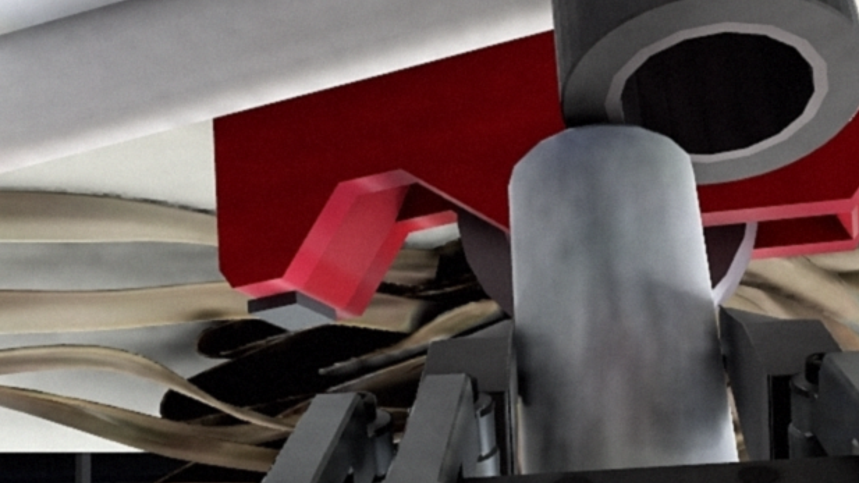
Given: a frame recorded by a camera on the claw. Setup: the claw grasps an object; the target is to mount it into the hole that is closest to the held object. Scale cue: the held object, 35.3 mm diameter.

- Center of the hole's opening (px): (716, 97)
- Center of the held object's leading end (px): (600, 170)
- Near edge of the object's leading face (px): (589, 119)
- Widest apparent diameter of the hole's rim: 197 px
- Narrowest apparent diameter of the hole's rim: 119 px
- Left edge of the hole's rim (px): (618, 111)
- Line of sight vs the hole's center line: 53 degrees
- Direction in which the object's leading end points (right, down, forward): [-0.08, -0.78, 0.62]
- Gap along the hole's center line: 2 mm
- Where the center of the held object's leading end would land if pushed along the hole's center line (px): (599, 160)
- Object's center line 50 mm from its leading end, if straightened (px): (626, 412)
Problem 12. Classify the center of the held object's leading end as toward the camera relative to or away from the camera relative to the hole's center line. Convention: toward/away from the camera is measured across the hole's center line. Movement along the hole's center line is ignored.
Away
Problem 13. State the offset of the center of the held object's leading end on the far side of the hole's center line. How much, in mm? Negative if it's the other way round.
15
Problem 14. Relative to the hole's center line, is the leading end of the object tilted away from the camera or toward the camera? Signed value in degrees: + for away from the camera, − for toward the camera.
-1
